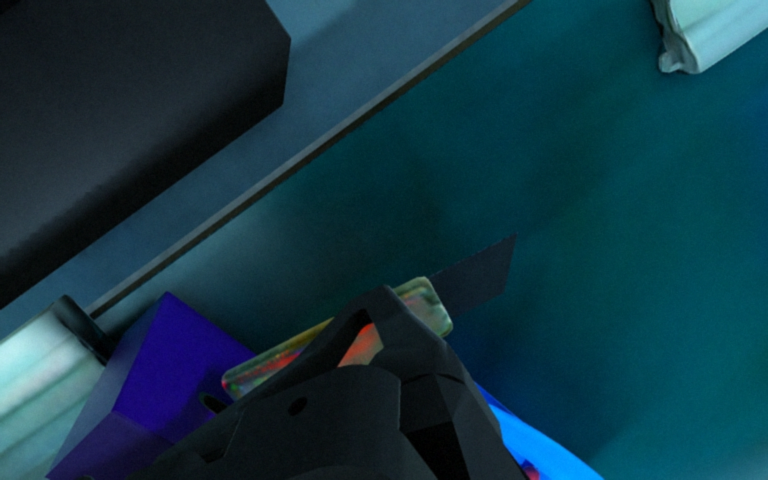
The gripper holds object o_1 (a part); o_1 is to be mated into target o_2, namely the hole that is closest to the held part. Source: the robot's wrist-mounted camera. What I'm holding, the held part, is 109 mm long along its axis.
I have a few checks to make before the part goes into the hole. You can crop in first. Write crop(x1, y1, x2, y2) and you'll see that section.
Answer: crop(170, 160, 490, 480)
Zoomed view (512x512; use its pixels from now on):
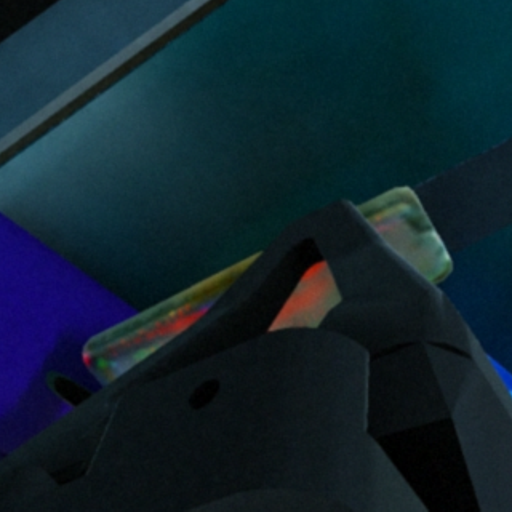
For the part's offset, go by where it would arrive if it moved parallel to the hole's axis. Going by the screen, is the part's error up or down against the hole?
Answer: The error is up on the screen.
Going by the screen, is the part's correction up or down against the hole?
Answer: The correction is down on the screen.
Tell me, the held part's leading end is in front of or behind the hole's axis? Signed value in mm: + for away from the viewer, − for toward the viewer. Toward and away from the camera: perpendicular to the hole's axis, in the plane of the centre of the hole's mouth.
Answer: 0.8
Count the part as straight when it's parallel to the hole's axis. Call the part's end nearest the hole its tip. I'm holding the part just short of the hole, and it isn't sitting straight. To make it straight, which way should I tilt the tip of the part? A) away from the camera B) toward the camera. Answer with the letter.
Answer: B
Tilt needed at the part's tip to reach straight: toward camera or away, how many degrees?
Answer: Toward, 3°
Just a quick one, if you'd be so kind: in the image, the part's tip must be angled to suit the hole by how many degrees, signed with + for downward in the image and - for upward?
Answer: +17°
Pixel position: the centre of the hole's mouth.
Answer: (101, 411)
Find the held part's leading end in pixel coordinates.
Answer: (111, 385)
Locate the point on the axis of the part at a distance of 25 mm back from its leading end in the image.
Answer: (212, 335)
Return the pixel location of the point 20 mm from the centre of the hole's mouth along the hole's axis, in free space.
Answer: (167, 347)
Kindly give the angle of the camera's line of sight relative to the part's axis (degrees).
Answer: 61
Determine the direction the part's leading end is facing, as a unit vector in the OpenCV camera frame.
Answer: [-0.89, 0.46, 0.10]
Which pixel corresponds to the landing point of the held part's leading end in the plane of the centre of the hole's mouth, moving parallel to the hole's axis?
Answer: (94, 401)
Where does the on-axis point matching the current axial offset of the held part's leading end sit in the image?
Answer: (118, 395)
